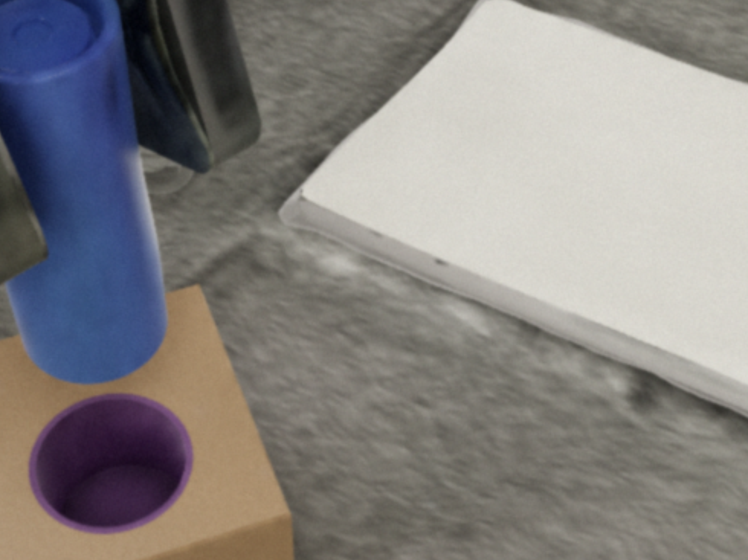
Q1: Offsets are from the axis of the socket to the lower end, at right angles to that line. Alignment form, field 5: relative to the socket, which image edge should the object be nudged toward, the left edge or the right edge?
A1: Left edge
